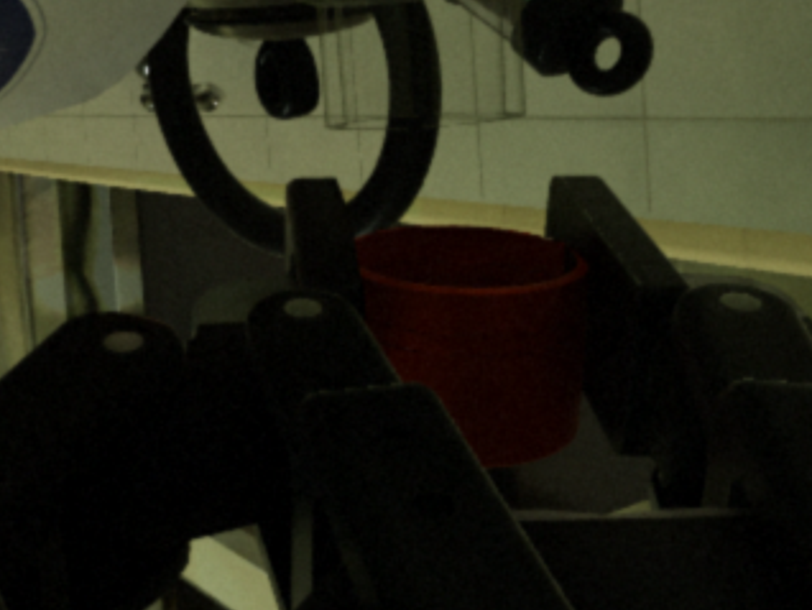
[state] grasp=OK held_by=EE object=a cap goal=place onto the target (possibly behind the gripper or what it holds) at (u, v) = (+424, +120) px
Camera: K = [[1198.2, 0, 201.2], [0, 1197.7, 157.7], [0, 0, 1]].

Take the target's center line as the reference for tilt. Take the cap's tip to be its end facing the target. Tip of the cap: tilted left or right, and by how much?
Right by 4°
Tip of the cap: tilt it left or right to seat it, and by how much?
Left by 4°
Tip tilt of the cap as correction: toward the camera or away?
As correction, the tip should be tilted 5° away from the camera.
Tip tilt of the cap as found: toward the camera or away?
As found, the tip is tilted 5° toward the camera.
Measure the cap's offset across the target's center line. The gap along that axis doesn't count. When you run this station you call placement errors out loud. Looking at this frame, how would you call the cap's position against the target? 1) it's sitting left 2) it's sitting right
2
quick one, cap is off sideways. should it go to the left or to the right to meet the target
to the left
